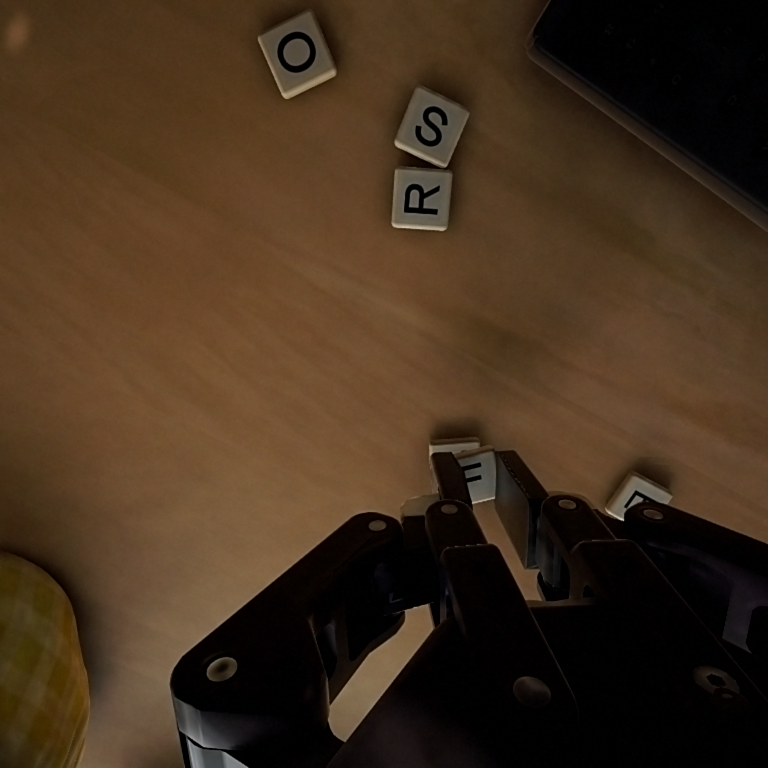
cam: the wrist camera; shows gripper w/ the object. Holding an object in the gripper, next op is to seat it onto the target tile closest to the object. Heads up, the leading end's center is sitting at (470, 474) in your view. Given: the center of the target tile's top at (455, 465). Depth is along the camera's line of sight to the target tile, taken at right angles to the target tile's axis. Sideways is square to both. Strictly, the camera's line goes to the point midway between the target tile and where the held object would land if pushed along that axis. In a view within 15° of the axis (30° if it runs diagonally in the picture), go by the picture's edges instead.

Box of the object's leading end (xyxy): [438, 443, 502, 504]
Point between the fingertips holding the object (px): (472, 477)
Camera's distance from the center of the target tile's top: 18.7 cm
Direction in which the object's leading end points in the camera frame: [-0.03, -0.27, 0.96]
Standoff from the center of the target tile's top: 12 mm
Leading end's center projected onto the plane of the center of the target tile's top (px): (464, 460)

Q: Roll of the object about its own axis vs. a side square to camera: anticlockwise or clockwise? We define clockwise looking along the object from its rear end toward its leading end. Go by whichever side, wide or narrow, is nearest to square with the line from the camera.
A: Clockwise

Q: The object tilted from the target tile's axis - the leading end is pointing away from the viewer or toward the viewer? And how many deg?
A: 2 degrees toward

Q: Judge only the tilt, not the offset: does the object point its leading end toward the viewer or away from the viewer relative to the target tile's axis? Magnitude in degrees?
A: 2 degrees toward

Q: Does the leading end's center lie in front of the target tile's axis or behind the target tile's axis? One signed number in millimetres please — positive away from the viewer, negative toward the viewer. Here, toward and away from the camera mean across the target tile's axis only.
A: 0

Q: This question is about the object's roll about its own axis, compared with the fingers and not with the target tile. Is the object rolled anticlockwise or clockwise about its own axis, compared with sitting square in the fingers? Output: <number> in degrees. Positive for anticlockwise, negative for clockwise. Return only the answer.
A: 13

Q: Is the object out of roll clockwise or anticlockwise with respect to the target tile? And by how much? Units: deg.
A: 10 degrees anticlockwise

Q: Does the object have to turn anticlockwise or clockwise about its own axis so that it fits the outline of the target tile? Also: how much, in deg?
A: 10 degrees clockwise
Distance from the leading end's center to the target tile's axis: 4 mm
